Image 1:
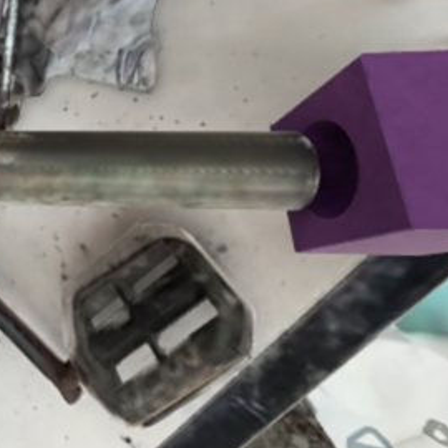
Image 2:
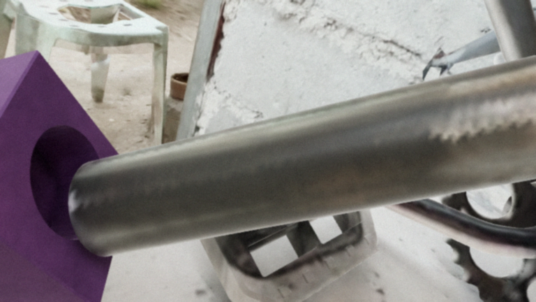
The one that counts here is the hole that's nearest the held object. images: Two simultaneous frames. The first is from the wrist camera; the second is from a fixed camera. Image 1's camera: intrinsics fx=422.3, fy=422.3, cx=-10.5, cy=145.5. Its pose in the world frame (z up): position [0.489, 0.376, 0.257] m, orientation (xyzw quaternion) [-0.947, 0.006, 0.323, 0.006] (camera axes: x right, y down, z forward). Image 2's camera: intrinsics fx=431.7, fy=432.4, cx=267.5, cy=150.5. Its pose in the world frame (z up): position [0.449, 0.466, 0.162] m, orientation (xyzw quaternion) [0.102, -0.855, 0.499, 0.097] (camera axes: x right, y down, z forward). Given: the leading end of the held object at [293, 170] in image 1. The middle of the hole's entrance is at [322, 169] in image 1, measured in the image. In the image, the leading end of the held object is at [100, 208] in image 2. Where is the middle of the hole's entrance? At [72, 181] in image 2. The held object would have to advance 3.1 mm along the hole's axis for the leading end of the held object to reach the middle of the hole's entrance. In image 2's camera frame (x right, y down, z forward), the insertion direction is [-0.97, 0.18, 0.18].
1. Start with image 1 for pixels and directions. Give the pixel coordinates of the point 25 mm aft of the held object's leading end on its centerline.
[218, 170]
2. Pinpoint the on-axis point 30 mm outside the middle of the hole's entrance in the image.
[223, 169]
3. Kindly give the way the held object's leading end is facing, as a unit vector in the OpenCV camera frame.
[1.00, 0.01, -0.09]
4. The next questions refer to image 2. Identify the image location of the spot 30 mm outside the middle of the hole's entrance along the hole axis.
[173, 162]
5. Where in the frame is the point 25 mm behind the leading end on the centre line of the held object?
[179, 191]
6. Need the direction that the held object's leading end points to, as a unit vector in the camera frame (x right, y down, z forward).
[-0.95, 0.21, 0.22]
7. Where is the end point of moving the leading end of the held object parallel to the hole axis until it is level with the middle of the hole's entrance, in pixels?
[90, 210]
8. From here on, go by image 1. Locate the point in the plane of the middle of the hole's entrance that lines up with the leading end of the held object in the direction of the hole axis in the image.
[303, 170]
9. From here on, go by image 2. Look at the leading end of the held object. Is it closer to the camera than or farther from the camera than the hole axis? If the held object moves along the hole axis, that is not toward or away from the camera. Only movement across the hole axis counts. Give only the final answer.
farther
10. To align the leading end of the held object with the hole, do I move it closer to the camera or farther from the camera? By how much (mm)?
6.0 mm closer
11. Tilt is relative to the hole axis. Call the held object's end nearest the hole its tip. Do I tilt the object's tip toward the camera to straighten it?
Yes.
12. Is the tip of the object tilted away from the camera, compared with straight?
Yes
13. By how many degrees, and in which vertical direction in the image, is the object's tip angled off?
2° down
